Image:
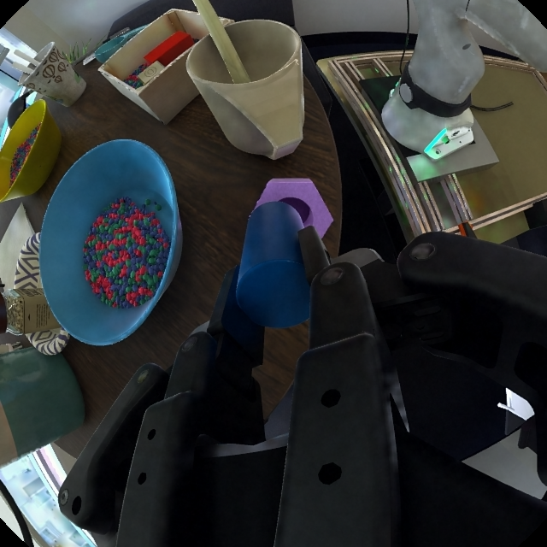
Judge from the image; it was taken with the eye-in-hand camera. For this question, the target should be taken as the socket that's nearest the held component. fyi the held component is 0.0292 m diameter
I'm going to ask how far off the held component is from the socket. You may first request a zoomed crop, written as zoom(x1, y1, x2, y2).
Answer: zoom(210, 150, 390, 330)
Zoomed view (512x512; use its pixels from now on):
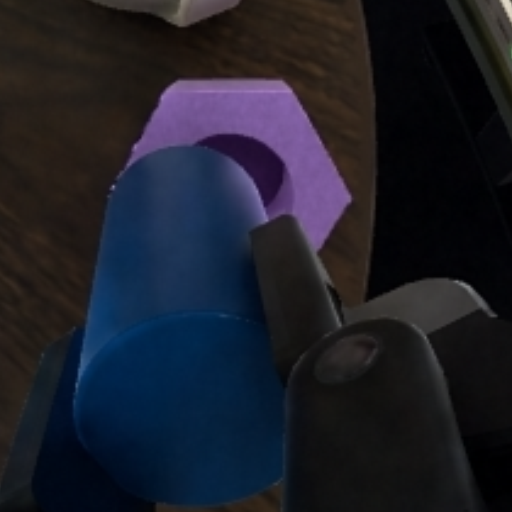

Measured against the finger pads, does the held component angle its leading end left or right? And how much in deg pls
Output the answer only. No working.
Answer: 0 degrees

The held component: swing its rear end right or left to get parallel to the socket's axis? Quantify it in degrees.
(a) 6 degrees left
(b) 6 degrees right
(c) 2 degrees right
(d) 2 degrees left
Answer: a

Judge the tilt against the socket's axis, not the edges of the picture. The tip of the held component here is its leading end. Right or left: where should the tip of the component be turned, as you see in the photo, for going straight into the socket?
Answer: right

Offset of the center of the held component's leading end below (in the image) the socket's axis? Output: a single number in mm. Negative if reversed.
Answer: -3.3

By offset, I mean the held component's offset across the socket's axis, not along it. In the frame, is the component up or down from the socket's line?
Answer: It's up from the line in the frame.

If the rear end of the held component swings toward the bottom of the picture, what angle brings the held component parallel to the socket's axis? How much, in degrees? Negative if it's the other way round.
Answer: -8

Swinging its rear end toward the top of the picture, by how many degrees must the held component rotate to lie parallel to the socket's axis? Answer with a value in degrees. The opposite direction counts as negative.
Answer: 8

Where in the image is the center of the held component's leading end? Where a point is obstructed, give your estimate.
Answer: [184, 218]

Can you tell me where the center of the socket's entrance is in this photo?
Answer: [229, 197]

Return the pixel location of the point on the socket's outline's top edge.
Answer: [230, 133]

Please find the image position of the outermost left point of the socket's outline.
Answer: [164, 196]

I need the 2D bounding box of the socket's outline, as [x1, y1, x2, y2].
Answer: [164, 133, 294, 258]

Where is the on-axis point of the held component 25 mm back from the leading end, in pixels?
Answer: [189, 280]

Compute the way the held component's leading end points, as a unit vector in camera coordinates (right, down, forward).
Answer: [-0.02, -0.55, 0.83]

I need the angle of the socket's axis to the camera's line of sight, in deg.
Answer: 13 degrees

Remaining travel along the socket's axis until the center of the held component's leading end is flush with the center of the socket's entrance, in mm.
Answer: Unclear when looking along the axis: about 26 to 44 mm. A look from the side would settle it.

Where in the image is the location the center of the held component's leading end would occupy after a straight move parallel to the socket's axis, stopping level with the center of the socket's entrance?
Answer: [194, 182]
